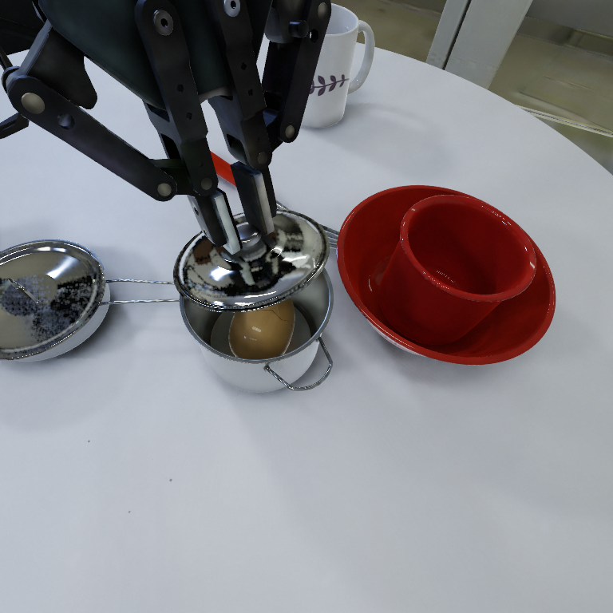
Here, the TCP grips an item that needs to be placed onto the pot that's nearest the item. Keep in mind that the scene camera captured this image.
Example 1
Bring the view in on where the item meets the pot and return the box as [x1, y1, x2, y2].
[60, 120, 400, 460]
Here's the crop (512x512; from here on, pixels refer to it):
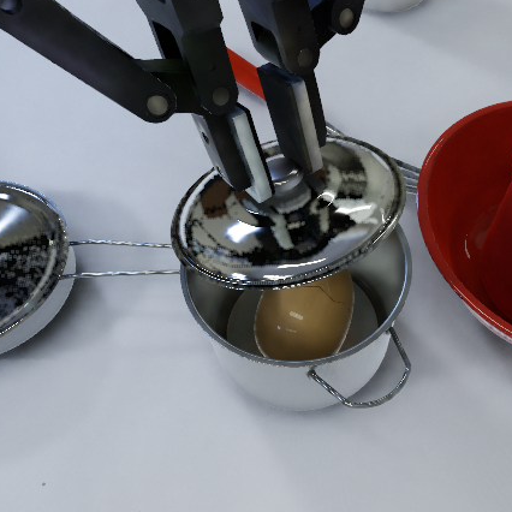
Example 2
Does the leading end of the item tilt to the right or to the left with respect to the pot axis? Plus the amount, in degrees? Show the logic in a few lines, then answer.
Leading end at (287, 201)
10 mm back along its center line: (281, 181)
If it were straight, that would be at (286, 184)
The difference has a component of 4.6 px to the left
At about 2.63 px/mm, that's 4.6 / 2.63 = 1.7 mm
Its rear end leans asin(1.7 / 10) = 10° that way, so its leading end points to the right
Final answer: 10° right
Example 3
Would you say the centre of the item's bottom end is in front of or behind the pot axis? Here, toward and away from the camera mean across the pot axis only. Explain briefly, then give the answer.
Leading end at (287, 201), pot at (298, 259)
Gap along the axis ≈ 18.5 mm
Pushed straight on, it lands at (290, 228)
Its miss has a component of 30.9 px away from the viewer
Scale that way ≈ 1.95 px/mm
Offset = 30.9 / 1.95 = 15.8 mm
Final answer: behind
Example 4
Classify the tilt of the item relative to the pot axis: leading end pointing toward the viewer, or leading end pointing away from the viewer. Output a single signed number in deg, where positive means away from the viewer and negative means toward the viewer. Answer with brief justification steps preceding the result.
Leading end at (287, 201)
10 mm back along its center line: (281, 181)
If it were straight, that would be at (286, 184)
The difference has a component of 4.6 px away from the viewer
At about 2.0 px/mm, that's 4.6 / 2.0 = 2.3 mm
Its rear end leans asin(2.3 / 10) = 13° that way, so its leading end points toward the viewer
Final answer: -13
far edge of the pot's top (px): (291, 172)
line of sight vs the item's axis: 53°
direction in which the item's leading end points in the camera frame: [0.13, 0.67, 0.73]
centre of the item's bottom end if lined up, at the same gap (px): (297, 233)
